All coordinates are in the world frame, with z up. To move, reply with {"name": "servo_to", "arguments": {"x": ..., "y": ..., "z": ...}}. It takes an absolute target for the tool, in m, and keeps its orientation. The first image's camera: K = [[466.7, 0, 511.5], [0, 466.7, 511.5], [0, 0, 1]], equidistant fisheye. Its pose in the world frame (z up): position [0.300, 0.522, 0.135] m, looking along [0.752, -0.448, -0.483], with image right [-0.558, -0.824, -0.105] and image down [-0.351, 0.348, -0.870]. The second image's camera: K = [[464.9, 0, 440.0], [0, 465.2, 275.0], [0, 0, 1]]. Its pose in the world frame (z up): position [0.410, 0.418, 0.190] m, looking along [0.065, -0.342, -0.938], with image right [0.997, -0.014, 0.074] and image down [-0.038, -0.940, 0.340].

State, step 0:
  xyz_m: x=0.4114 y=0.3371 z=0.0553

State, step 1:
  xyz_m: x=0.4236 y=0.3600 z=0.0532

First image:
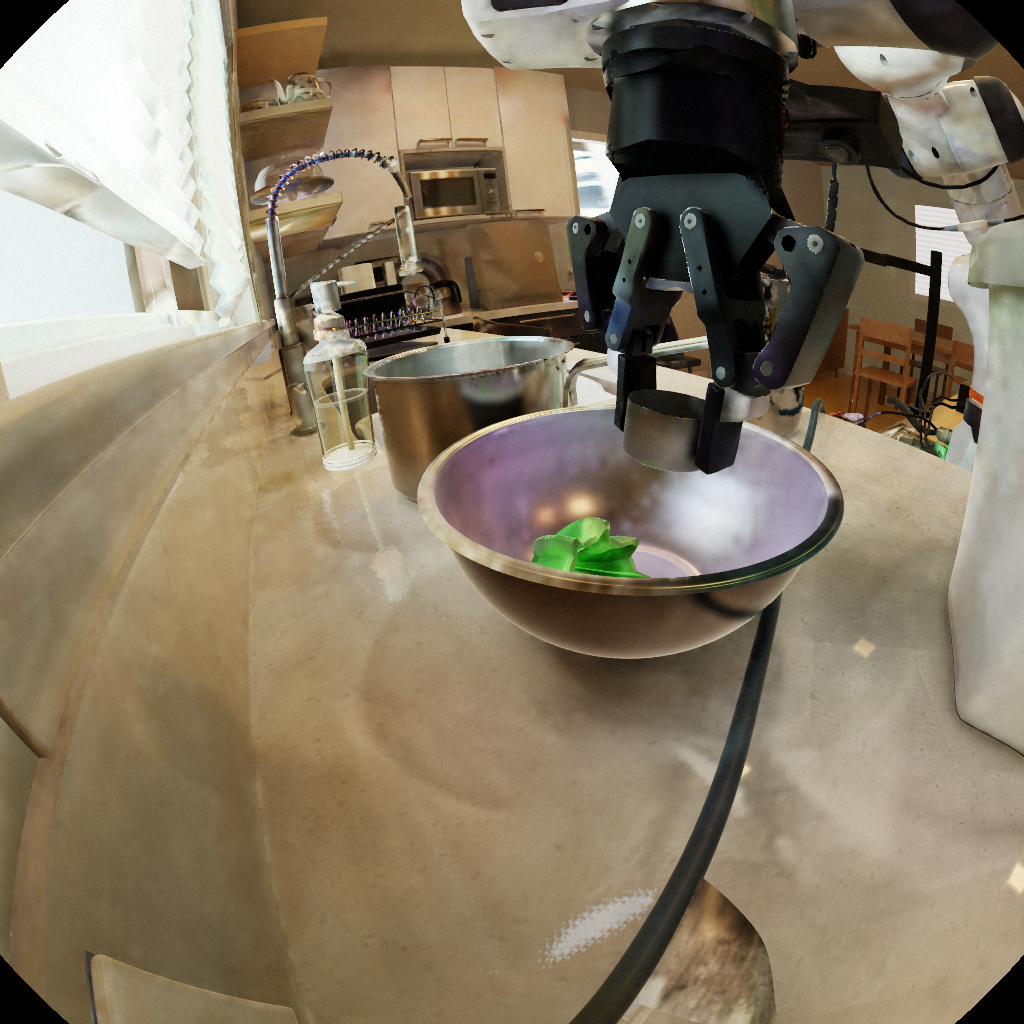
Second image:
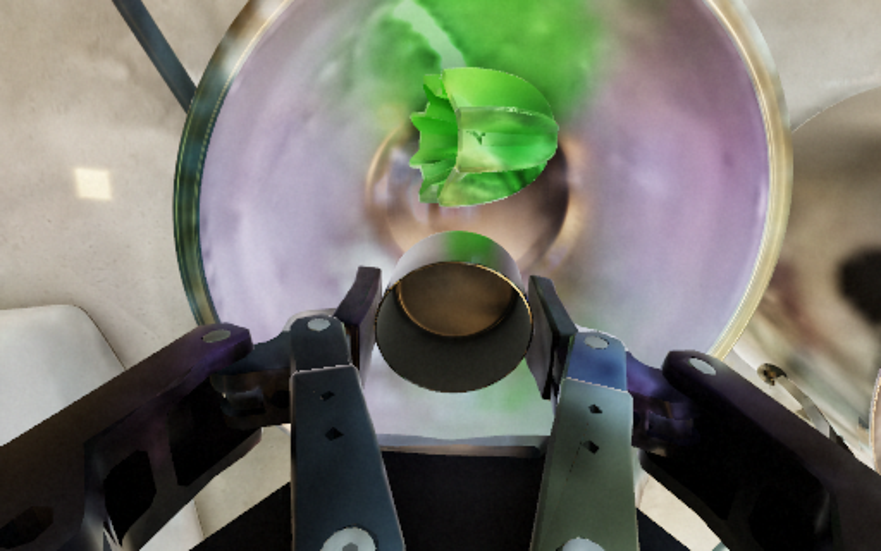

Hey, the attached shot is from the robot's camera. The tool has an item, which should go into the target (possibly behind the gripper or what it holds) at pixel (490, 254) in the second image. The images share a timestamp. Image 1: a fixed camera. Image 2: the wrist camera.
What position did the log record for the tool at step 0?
x=0.4114 y=0.3371 z=0.0553

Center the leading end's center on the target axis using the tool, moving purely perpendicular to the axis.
{"name": "servo_to", "arguments": {"x": 0.4356, "y": 0.3694, "z": 0.0532}}

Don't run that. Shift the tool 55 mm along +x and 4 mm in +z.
{"name": "servo_to", "arguments": {"x": 0.4786, "y": 0.3600, "z": 0.0572}}
